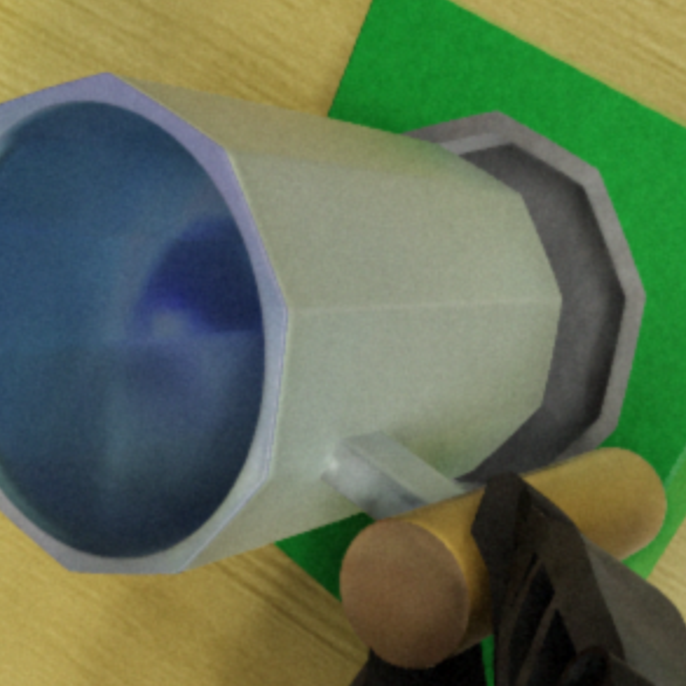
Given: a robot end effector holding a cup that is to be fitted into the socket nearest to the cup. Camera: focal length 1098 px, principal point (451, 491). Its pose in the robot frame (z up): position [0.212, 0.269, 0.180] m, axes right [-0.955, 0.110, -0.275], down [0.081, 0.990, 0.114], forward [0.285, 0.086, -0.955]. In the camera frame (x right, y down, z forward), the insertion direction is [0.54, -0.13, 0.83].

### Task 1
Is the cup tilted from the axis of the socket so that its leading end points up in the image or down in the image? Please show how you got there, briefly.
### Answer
Leading end at (411, 316)
50 mm back along its center line: (285, 324)
If it were straight, that would be at (272, 316)
The difference has a component of 8.6 px down in the image
At about 4.89 px/mm, that's 8.6 / 4.89 = 1.8 mm
Its rear end leans asin(1.8 / 50) = 2° that way, so its leading end points up in the image
Answer: Up
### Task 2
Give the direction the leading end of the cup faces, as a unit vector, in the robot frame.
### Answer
[-0.24, -0.04, -0.97]
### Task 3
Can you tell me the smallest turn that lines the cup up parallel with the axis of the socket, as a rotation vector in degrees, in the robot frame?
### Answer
[2, 3, -1]
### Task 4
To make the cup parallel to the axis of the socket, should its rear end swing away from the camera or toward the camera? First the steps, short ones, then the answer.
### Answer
If it were straight, the cup would be seen about 35° from end-on
It's seen about 31° from end-on
Its rear end leans 35 - 31 = 4° toward the camera, so its leading end points away from the camera
Answer: Away
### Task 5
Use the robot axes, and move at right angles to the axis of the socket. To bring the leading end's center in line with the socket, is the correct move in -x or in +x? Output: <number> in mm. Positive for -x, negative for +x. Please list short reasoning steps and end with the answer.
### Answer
Move down in the image ≈ 0.7 mm, along [0.12, 0.99, -0.04]
Move away from the camera ≈ -11.1 mm, along [0.95, -0.13, -0.29]
x: 0.7 × 0.12 + -11.1 × 0.95 = -10.5 mm
Answer: 10.5
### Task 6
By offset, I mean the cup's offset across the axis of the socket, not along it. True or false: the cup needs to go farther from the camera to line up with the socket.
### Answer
False
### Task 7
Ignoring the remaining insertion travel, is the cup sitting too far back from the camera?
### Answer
Yes.
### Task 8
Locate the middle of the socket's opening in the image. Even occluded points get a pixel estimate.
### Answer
(459, 319)
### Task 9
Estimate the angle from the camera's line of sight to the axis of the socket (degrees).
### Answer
33°
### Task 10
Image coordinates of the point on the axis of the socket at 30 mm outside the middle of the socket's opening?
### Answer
(386, 319)
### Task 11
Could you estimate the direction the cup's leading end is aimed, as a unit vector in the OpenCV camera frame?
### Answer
[0.49, -0.17, 0.86]
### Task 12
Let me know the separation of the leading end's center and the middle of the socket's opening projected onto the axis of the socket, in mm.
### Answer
4.6 mm
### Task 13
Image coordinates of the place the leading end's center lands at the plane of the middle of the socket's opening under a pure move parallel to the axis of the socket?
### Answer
(421, 316)
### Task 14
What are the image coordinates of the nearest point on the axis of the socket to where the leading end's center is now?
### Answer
(449, 319)
